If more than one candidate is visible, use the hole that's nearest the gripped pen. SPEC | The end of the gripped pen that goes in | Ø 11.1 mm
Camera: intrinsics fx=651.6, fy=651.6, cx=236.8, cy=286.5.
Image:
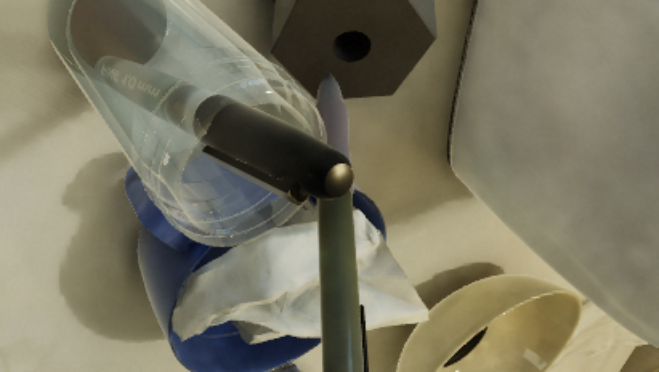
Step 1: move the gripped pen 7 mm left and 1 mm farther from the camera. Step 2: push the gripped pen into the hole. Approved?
Not yet. That move goes the wrong way. Swing the gripped pen's tail end 3° left, pivoting on its leading end. Move the gripped pen 7 mm right and 1 mm farther from the camera. Then push it straight in.
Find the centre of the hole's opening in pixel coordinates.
(351, 46)
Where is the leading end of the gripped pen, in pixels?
(328, 75)
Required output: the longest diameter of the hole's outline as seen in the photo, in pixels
39
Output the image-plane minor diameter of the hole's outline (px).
30
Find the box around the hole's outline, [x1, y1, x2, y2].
[332, 31, 371, 61]
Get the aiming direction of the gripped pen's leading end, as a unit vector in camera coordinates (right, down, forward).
[0.03, -0.88, 0.48]
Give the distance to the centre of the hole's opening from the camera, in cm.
23.4 cm
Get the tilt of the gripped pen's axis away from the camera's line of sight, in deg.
44
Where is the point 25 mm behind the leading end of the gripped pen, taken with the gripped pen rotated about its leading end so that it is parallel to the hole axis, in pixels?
(326, 135)
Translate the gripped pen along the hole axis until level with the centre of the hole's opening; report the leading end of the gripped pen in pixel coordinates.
(329, 44)
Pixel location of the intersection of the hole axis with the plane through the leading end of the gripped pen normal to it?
(351, 78)
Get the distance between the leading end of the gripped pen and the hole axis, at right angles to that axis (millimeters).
7
